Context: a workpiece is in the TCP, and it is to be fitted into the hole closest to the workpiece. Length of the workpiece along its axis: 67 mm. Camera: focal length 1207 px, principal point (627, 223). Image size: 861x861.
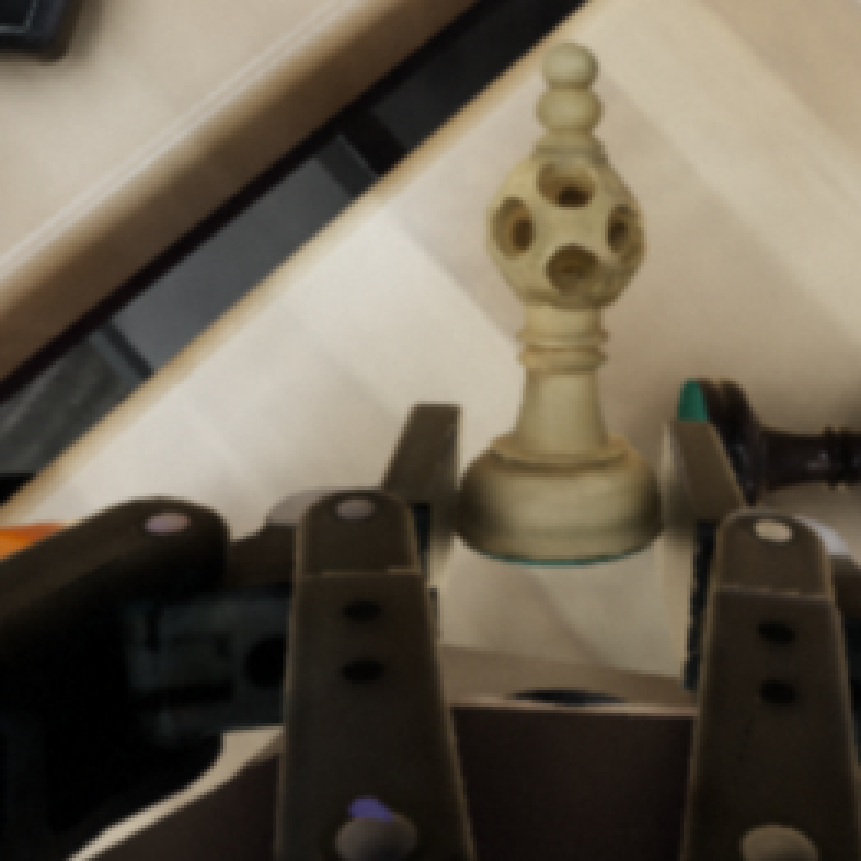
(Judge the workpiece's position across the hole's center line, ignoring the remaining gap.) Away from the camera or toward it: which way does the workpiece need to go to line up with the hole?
toward
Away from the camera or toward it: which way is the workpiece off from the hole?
away
